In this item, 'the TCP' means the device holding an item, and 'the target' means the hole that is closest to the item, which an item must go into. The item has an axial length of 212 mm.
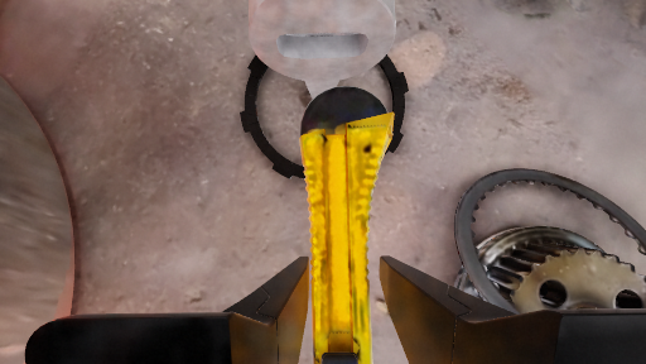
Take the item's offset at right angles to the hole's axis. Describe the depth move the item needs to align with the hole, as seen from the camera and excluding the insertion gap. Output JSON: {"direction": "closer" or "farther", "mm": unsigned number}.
{"direction": "closer", "mm": 2.1}
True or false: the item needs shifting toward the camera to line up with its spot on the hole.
True
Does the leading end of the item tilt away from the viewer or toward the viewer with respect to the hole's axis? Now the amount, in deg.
away, 4°
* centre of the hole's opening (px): (322, 46)
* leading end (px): (344, 89)
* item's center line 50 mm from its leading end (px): (346, 192)
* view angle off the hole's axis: 55°
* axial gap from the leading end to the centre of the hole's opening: 20.8 mm
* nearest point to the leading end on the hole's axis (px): (323, 88)
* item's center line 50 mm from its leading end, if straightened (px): (347, 192)
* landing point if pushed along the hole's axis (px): (342, 48)
